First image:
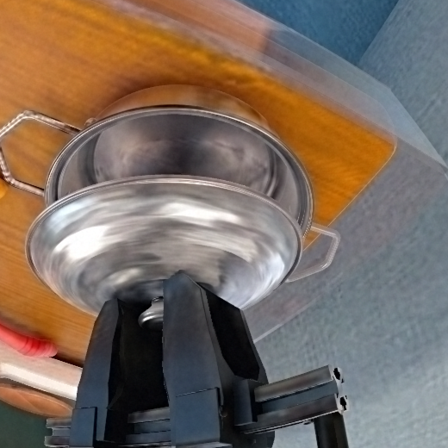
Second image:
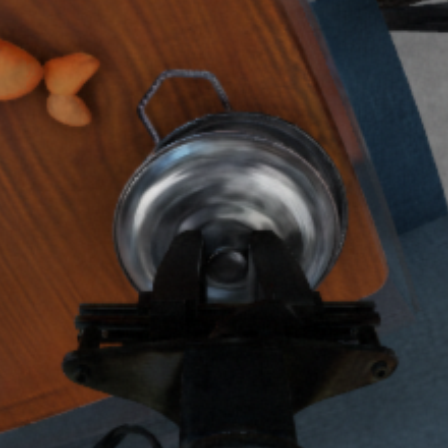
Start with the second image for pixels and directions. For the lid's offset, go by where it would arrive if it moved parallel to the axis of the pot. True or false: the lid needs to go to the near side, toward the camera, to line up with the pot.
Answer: True
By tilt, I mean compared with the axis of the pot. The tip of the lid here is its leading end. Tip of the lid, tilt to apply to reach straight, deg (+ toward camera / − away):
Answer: -8°
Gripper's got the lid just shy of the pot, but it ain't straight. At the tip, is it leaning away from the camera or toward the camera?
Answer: Toward
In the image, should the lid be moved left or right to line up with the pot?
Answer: Right
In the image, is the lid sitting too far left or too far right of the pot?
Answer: Left
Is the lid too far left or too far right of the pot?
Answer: left
